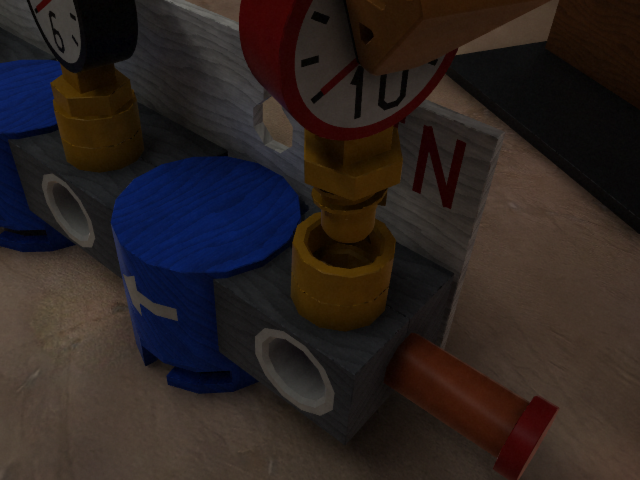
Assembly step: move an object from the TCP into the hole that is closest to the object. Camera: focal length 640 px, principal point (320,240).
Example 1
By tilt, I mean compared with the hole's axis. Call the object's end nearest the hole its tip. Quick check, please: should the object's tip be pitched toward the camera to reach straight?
Yes
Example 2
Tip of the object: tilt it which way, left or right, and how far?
2° to the left
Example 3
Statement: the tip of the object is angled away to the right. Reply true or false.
true
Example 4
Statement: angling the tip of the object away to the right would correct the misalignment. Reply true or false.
false
